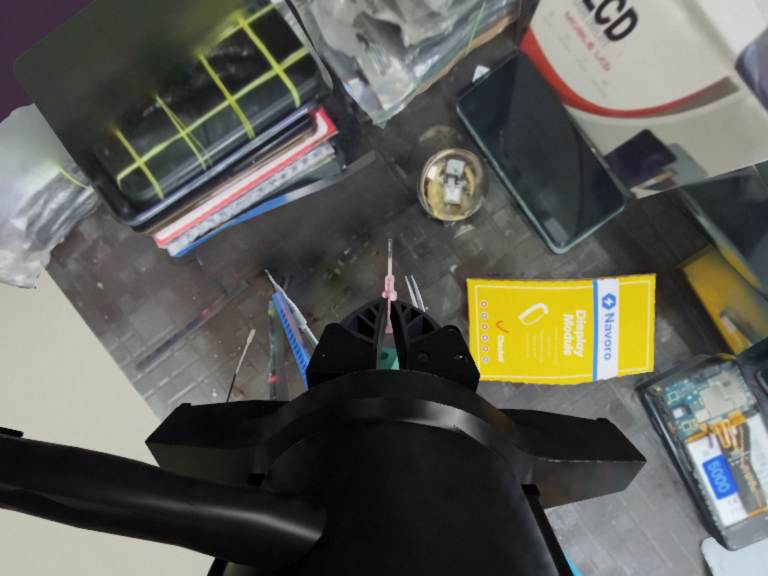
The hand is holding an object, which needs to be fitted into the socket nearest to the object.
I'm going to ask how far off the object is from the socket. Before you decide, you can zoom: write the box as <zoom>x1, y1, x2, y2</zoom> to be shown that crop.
<zoom>320, 270, 440, 390</zoom>
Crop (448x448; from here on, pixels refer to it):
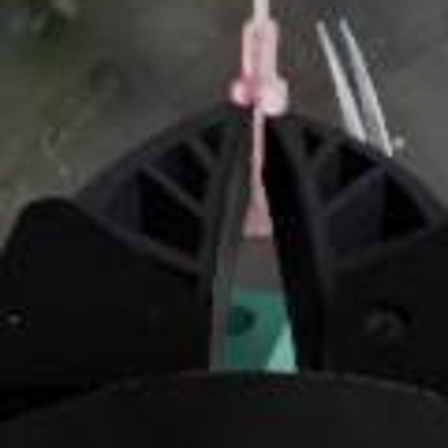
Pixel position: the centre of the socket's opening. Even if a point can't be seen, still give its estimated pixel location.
[229, 319]
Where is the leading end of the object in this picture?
[256, 222]
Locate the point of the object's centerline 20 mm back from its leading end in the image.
[258, 128]
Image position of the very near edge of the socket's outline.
[229, 335]
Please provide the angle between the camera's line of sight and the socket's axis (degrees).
55°
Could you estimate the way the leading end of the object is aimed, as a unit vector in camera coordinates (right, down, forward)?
[-0.01, 0.94, 0.33]
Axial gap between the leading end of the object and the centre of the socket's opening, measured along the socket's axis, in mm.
24.7 mm
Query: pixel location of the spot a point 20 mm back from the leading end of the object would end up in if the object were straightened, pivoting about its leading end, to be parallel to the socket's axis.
[256, 128]
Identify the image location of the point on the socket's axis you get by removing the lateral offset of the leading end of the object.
[227, 213]
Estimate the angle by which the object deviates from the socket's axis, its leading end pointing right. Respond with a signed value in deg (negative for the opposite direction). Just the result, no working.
-1
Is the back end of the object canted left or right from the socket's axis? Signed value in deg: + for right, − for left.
1
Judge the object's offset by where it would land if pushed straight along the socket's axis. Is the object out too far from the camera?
No
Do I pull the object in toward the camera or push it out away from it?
Push it out away from the camera, 3.6 mm.
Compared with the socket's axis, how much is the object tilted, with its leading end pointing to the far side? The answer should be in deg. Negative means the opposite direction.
0
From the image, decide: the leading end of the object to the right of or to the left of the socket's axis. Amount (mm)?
Right, 5.8 mm
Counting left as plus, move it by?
5.8 mm
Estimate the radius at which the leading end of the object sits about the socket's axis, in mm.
6.8 mm
